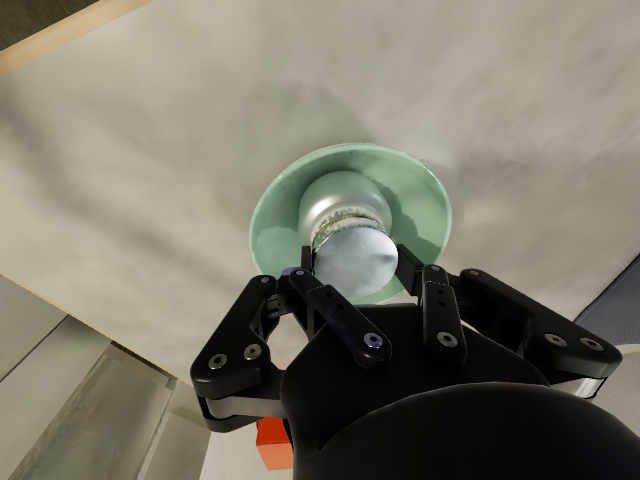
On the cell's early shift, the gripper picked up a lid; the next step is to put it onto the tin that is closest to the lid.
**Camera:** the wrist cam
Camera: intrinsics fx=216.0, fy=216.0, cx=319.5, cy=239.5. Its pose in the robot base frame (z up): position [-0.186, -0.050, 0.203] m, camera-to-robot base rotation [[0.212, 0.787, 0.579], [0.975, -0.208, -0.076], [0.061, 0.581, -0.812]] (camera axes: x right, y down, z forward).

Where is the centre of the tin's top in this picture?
[350, 246]

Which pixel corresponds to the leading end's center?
[352, 255]

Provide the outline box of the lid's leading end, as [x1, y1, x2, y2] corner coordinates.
[311, 216, 393, 288]

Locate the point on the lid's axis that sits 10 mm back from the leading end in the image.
[355, 262]

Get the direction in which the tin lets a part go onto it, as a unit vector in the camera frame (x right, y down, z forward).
[-0.06, -0.58, 0.81]

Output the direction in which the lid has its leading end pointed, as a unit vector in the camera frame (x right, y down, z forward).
[-0.05, -0.45, 0.89]

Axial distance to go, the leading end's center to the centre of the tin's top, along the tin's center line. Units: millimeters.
5.5 mm

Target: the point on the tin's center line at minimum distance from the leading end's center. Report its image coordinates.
[351, 251]

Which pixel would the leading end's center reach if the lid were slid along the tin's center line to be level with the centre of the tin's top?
[351, 251]

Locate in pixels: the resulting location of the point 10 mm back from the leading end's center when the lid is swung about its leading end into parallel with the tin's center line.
[355, 264]

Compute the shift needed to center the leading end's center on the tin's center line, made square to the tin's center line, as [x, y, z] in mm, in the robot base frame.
[-4.9, -0.4, 0.0]

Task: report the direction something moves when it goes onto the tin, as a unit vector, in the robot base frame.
[0.00, 0.00, -1.00]

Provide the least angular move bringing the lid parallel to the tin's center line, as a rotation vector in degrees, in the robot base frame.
[1, 9, 0]

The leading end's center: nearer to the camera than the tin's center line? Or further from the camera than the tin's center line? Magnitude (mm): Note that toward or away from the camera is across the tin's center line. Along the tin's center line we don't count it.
4.9 mm further

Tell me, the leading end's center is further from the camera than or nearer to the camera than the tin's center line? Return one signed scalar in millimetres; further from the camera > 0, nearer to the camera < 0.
4.9

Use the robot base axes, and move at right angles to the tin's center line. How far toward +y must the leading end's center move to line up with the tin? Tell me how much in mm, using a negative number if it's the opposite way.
-0.4

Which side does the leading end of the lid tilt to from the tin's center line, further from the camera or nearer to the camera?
Further
